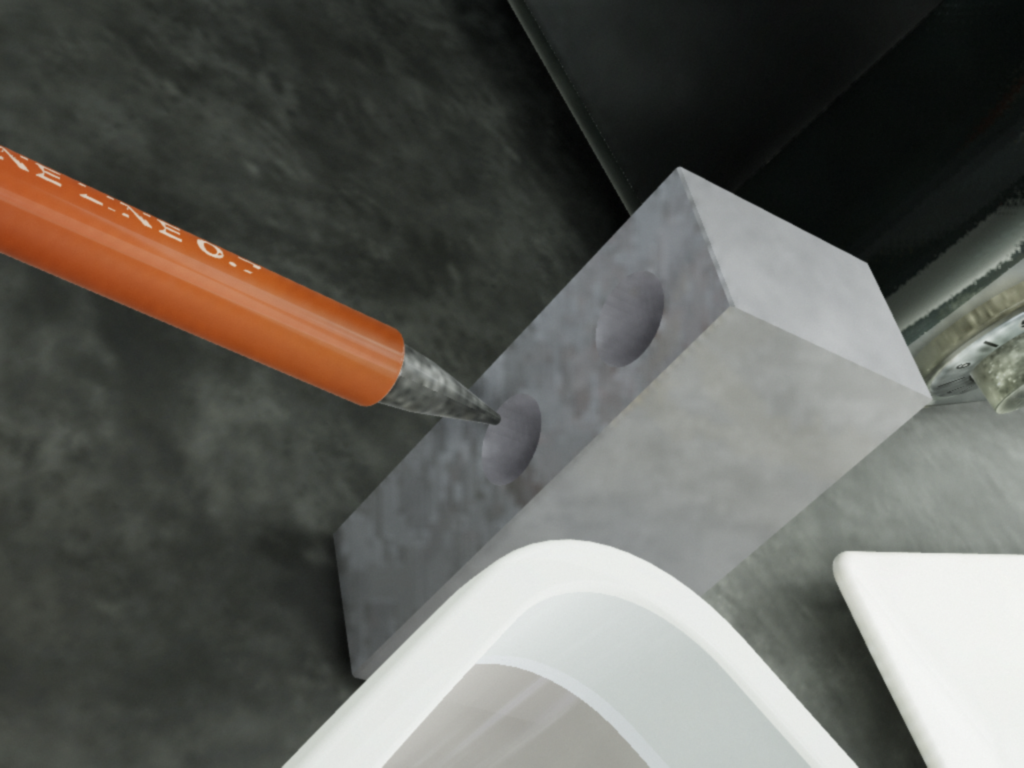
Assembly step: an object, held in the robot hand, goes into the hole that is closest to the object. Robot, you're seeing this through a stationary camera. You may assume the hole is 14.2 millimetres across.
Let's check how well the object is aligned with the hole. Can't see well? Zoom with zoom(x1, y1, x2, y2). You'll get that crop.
zoom(280, 250, 620, 590)
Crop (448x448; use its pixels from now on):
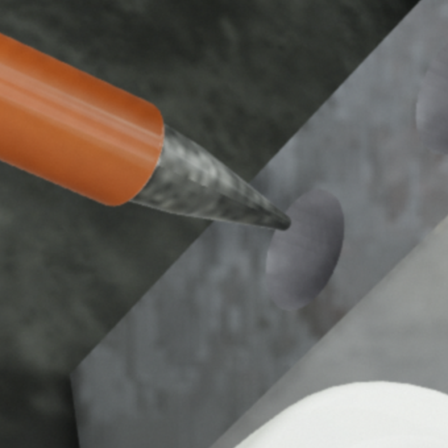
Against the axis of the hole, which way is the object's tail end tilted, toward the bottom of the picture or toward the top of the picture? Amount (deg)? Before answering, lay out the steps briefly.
Leading end at (288, 225)
30 mm back along its center line: (73, 129)
If it were straight, that would be at (65, 142)
The difference has a component of 14.3 px toward the top of the picture
At about 9.46 px/mm, that's 14.3 / 9.46 = 1.5 mm
Its tail end leans asin(1.5 / 30) = 3° that way, so its leading end points toward the bottom of the picture
Final answer: up, 3°
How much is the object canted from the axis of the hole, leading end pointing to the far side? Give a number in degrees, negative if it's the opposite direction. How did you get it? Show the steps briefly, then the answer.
If it were straight, the object would be seen about 57° from end-on
It's seen about 56° from end-on
Its tail end leans 57 - 56 = 1° to the near side, so its leading end points to the far side
Final answer: 1
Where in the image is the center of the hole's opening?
(304, 249)
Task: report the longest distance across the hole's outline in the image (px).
126 px
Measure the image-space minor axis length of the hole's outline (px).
69 px
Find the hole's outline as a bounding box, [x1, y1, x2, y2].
[266, 188, 343, 310]
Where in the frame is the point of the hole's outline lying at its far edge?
(272, 237)
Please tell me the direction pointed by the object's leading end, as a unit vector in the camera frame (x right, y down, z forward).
[0.75, 0.35, 0.56]
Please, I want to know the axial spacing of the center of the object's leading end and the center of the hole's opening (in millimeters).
1.1 mm
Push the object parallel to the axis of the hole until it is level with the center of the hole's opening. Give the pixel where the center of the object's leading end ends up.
(296, 227)
